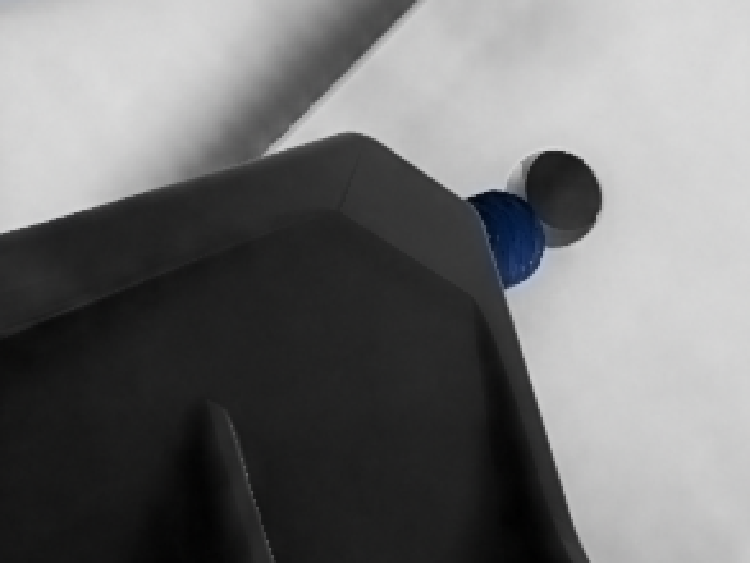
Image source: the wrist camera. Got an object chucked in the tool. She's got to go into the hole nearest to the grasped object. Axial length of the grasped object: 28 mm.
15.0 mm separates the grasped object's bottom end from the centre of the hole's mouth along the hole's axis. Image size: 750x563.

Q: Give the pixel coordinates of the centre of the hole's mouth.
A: [552, 198]
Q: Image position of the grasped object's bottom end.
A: [499, 238]
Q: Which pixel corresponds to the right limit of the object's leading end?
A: [546, 241]
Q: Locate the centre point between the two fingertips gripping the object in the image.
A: [323, 233]
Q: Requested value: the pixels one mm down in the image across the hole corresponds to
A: 10.7
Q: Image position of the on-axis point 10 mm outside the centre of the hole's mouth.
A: [539, 208]
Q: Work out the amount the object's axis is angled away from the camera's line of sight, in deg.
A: 24.1°
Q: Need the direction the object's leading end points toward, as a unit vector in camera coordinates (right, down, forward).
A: [0.51, -0.02, 0.86]
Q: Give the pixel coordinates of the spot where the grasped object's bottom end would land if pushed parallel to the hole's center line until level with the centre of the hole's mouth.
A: [524, 220]
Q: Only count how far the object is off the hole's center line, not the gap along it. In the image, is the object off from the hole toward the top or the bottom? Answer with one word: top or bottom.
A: bottom
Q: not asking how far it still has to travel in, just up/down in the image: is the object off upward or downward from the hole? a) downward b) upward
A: a
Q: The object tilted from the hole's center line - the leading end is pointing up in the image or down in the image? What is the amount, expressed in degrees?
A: Hard to tell from this view: probably between 32.0° up and 16.0° down. A closer look or another angle would help.
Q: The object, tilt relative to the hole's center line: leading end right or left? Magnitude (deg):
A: Can't tell exactly from this view: somewhere between 24.0° left and 24.0° right. I'd look again from closer, or from another side.
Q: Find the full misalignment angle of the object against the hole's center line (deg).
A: 13.7°
